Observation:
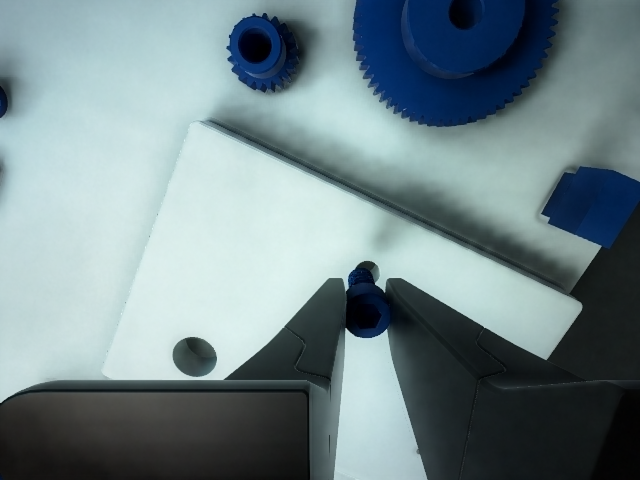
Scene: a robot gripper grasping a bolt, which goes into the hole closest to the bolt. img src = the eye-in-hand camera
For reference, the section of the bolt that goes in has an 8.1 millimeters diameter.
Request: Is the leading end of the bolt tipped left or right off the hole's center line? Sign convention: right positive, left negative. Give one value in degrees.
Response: 0

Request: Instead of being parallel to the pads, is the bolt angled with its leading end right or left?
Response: Right

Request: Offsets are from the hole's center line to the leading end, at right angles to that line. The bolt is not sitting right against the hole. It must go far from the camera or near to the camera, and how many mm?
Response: Far from the camera, by 2.8 mm.

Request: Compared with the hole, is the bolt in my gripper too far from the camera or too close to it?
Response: It's too close to the camera.

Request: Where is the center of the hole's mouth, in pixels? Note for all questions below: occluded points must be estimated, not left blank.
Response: (367, 273)

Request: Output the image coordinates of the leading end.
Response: (360, 278)

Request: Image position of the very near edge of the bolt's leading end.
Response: (357, 267)

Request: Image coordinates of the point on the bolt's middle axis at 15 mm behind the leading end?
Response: (363, 296)

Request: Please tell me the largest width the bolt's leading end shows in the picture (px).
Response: 25

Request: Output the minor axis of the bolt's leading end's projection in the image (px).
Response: 24

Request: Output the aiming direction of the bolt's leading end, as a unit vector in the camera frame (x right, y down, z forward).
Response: [0.04, -0.24, 0.97]

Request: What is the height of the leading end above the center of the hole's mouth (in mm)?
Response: 11.5

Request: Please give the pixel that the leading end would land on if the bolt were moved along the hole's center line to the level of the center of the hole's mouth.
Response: (358, 267)
